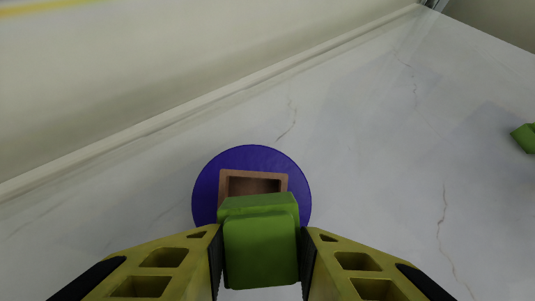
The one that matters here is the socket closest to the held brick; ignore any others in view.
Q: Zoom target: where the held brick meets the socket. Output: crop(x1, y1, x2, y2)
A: crop(180, 140, 330, 290)
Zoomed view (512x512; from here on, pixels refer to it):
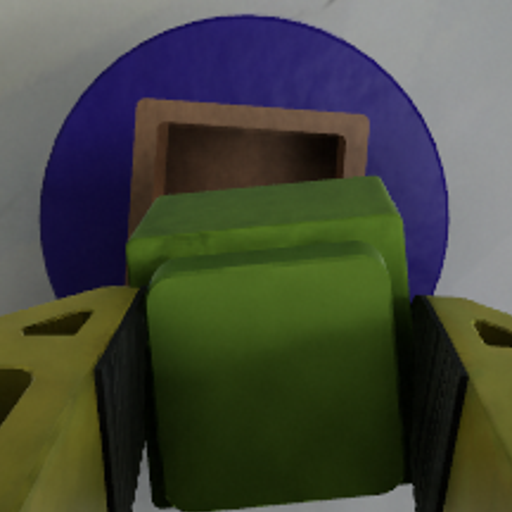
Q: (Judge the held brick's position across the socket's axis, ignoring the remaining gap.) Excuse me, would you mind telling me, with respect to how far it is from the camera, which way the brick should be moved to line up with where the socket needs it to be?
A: Nearer the camera
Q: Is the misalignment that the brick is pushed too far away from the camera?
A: Yes
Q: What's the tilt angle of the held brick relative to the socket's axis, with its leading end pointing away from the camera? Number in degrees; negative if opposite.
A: 0
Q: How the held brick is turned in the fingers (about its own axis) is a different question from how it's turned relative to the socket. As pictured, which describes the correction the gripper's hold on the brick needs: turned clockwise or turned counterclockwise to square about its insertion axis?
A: It needs to be turned clockwise.
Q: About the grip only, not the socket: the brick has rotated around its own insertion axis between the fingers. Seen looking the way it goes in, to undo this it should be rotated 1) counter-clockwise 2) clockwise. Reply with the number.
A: 2
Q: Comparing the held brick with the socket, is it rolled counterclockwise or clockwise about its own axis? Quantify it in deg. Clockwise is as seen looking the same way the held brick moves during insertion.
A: 10 deg counterclockwise
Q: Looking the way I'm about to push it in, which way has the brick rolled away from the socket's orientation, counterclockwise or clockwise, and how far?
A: Counterclockwise, 10°.
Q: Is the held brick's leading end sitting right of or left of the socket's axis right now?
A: right
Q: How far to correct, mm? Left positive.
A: 6 mm
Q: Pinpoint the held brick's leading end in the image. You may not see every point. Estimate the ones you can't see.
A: (278, 297)
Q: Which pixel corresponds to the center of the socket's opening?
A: (245, 221)
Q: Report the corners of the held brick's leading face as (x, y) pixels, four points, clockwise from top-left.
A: (153, 195), (381, 174), (401, 397), (176, 419)
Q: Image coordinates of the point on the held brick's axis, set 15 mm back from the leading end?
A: (277, 347)
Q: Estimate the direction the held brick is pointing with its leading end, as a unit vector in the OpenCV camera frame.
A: [-0.02, -0.05, 1.00]
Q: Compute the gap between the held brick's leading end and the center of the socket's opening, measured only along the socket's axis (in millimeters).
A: 29
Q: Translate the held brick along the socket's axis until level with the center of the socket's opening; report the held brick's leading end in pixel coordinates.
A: (278, 232)
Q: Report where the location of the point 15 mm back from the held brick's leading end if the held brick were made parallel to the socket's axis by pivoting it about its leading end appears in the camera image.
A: (278, 347)
